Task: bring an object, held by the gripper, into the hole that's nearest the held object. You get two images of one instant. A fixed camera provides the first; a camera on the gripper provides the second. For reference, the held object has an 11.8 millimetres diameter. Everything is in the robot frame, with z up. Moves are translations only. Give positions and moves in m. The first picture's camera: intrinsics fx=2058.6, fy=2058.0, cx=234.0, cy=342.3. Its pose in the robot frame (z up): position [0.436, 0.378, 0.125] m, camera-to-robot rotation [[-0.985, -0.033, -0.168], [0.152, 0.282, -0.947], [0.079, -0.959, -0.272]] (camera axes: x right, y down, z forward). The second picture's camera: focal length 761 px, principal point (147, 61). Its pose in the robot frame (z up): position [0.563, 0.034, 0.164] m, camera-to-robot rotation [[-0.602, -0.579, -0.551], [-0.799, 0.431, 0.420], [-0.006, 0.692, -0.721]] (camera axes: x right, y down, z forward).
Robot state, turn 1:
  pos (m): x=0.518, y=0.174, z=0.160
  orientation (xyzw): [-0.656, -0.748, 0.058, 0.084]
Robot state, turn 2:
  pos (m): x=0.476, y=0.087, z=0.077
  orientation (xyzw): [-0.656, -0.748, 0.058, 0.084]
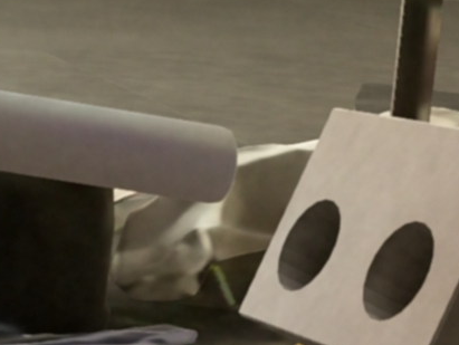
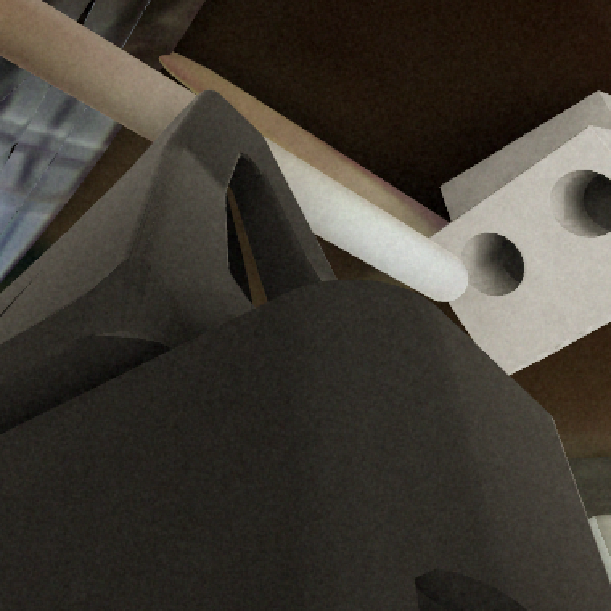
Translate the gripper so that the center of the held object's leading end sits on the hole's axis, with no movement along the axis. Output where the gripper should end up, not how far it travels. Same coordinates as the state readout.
x=0.476, y=0.088, z=0.075
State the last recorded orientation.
[-0.656, -0.748, 0.058, 0.084]
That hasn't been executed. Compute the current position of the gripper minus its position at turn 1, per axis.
x=-0.042, y=-0.087, z=-0.083
